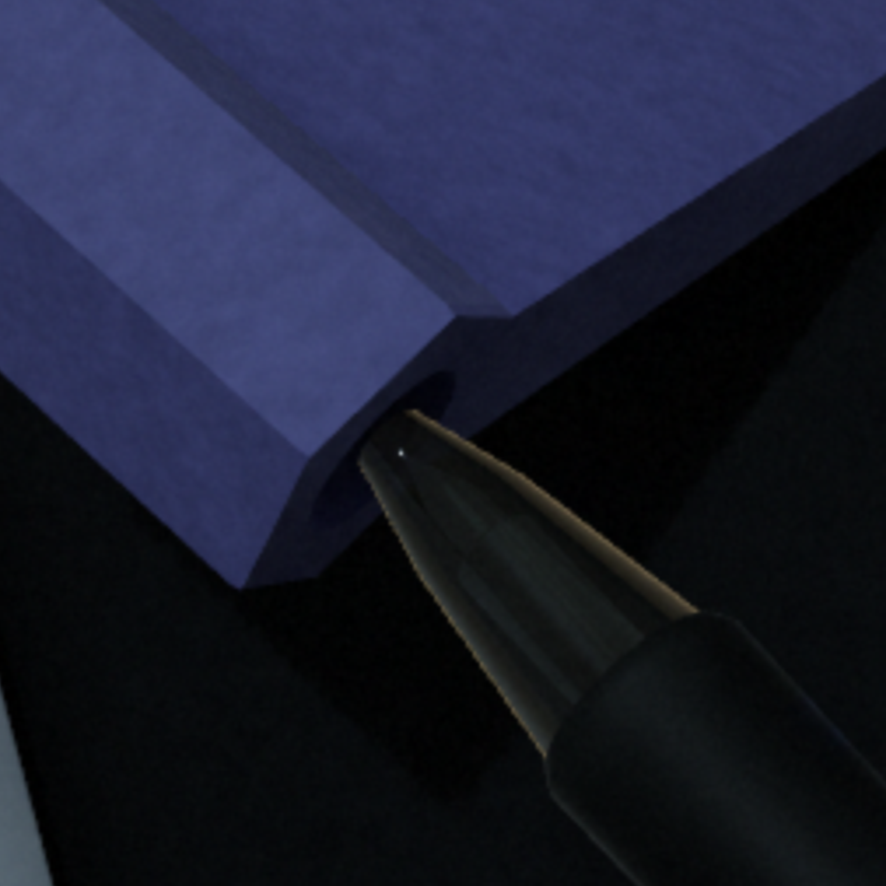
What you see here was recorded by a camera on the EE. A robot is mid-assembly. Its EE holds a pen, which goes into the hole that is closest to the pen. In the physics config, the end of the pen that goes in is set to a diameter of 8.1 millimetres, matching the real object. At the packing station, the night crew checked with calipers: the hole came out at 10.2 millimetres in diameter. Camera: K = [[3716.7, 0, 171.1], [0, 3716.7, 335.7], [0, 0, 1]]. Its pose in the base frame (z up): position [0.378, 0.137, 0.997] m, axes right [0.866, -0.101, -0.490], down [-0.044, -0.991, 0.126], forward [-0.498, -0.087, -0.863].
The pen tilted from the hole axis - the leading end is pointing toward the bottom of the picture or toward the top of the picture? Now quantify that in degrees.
4 degrees up
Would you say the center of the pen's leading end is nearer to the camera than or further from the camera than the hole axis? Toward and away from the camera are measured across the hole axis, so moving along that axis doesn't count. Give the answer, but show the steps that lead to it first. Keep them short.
Leading end at (388, 439), hole at (383, 451)
Gap along the axis ≈ 1.1 mm
Pushed straight in, it lands at (372, 424)
Its miss has a component of 25.9 px nearer to the camera
Scale that way ≈ 5.34 px/mm
Offset = 25.9 / 5.34 = 4.9 mm
Final answer: Nearer
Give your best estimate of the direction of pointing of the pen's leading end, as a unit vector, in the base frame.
[-0.73, 0.67, -0.17]
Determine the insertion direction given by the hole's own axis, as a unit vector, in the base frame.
[-0.74, 0.68, 0.00]
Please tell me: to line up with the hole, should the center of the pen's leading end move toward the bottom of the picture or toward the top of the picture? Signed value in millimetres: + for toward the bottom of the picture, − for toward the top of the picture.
+0.6
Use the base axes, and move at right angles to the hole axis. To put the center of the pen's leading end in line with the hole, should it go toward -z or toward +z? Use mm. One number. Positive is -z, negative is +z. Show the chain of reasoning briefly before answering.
Move toward the bottom of the picture ≈ 0.6 mm, along [-0.62, -0.67, 0.41]
Move further from the camera ≈ 4.8 mm, along [-0.27, -0.30, -0.91]
z: 0.6 × 0.41 + 4.8 × -0.91 = -4.1 mm
Final answer: +4.1
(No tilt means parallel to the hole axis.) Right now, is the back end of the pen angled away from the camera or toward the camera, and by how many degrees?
Toward the camera, 9 degrees
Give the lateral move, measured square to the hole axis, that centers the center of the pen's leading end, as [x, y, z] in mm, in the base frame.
[-1.7, -1.9, -4.2]
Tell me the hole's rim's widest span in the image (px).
214
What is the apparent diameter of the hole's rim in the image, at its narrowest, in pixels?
53
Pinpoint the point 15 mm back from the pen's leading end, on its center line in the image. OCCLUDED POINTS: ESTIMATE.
(605, 662)
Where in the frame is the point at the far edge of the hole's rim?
(402, 468)
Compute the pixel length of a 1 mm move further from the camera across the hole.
5.2
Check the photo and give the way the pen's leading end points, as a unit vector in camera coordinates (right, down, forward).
[-0.61, -0.65, 0.45]
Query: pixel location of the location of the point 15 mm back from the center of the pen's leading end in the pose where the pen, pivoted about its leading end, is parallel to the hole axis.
(630, 655)
